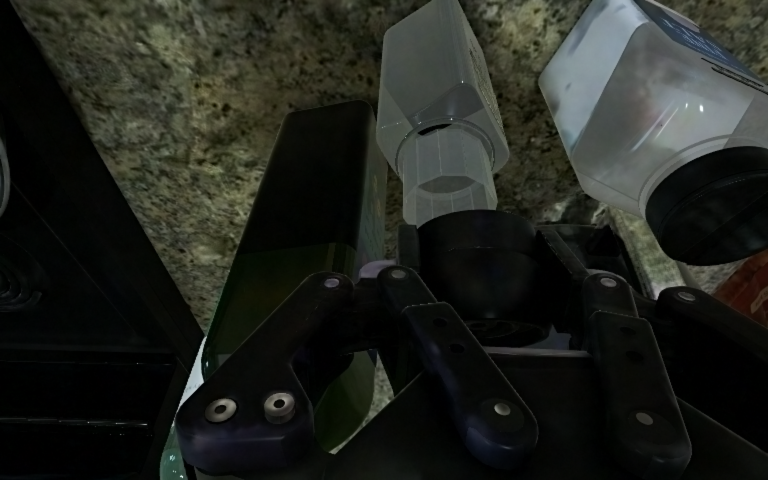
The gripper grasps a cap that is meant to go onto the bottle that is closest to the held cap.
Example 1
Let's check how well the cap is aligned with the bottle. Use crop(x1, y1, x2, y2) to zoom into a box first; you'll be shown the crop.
crop(320, 80, 630, 390)
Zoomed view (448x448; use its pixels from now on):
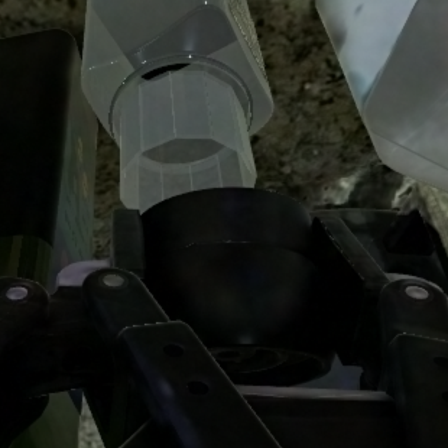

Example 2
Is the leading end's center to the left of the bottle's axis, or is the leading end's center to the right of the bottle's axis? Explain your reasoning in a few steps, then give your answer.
Leading end at (219,229), bottle at (186,187)
Gap along the axis ≈ 22.2 mm
Pushed straight on, it lands at (212,174)
Its miss has a component of 26.7 px to the right
Scale that way ≈ 3.4 px/mm
Offset = 26.7 / 3.4 = 7.9 mm
=> right

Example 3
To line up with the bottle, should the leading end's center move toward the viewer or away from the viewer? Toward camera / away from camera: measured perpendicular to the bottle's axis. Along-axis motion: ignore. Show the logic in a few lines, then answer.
Leading end at (219,229), bottle at (186,187)
Gap along the axis ≈ 22.2 mm
Pushed straight on, it lands at (212,174)
Its miss has a component of 9.6 px toward the viewer
Scale that way ≈ 2.44 px/mm
Offset = 9.6 / 2.44 = 3.9 mm
=> away

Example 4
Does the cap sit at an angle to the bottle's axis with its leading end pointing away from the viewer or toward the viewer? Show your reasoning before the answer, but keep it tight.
If it were straight, the cap would be seen about 48° from end-on
It's seen about 64° from end-on
Its rear end leans 64 - 48 = 16° away from the viewer, so its leading end points toward the viewer
=> toward

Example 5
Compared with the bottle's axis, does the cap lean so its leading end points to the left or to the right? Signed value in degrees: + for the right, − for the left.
+3

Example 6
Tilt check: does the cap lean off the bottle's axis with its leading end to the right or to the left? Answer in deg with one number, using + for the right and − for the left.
+3

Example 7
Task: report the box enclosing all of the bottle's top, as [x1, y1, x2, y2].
[119, 134, 255, 232]

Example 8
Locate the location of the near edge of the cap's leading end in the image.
(215,186)

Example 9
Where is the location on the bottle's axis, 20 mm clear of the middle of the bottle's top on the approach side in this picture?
(191,236)

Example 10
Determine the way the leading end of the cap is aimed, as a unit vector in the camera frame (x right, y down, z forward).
[0.02, -0.90, 0.44]

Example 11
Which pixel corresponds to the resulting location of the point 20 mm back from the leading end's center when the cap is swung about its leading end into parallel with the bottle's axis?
(227,288)
